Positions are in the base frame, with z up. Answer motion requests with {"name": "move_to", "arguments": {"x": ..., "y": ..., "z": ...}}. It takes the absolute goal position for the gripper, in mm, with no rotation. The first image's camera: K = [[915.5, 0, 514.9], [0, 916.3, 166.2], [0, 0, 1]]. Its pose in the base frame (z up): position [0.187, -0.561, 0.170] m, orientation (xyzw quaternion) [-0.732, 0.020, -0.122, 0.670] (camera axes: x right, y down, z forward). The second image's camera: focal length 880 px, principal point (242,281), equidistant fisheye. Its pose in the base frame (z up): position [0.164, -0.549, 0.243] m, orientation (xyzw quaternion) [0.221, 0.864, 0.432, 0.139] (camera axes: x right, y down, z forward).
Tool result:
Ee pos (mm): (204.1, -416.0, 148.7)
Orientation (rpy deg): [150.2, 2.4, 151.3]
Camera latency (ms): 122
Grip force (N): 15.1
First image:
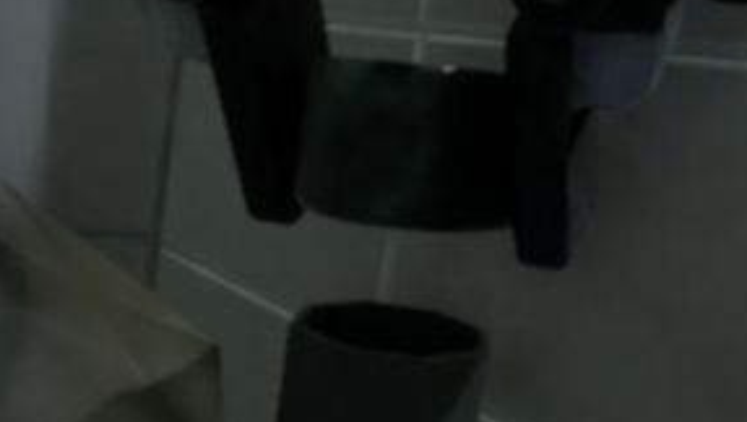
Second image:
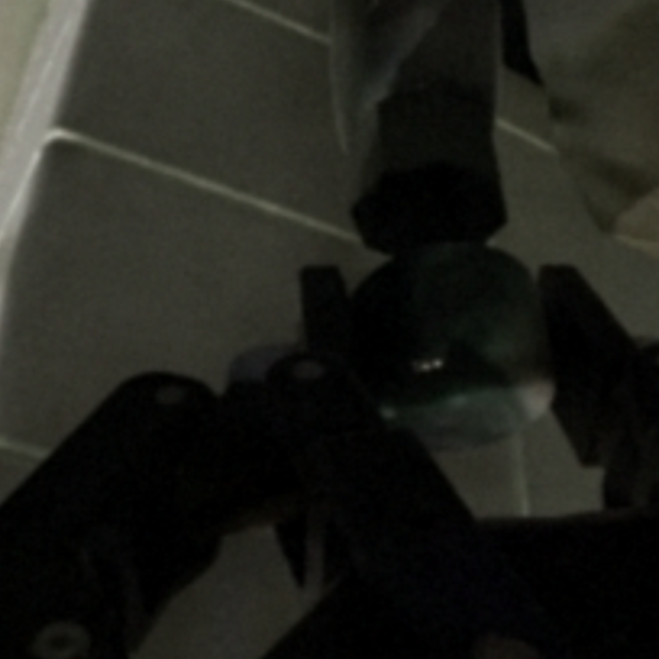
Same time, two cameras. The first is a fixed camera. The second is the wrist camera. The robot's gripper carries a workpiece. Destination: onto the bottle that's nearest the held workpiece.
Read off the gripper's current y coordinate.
-416.0
